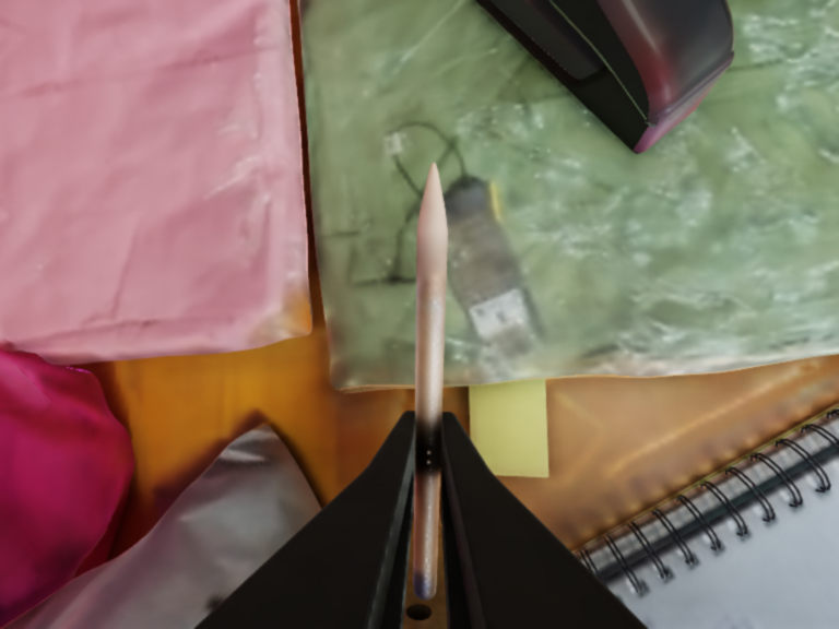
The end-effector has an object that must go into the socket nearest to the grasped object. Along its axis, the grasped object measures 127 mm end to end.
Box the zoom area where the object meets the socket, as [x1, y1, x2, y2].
[340, 459, 510, 629]
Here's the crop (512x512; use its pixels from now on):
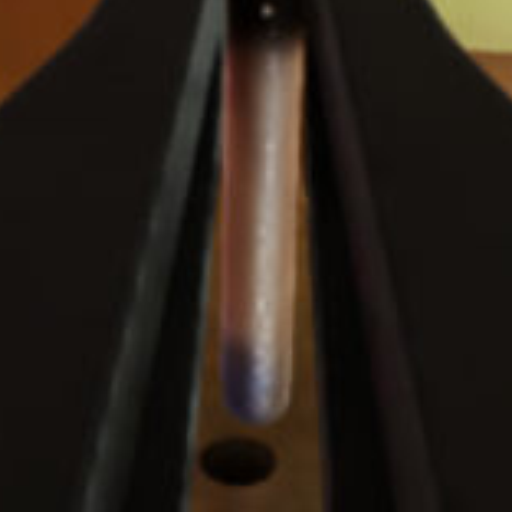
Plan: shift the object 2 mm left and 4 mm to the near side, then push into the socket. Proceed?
Not yet. Tilt the object's tail end 22.9° to the far side, pivoting on its leading end. Then make that move, and push it straight in.
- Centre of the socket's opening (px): x=238, y=460
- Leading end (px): x=255, y=402
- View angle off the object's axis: 38.5°
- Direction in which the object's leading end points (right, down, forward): [-0.01, 0.96, 0.29]
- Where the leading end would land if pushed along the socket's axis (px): x=254, y=440
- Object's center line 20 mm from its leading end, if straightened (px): x=258, y=202
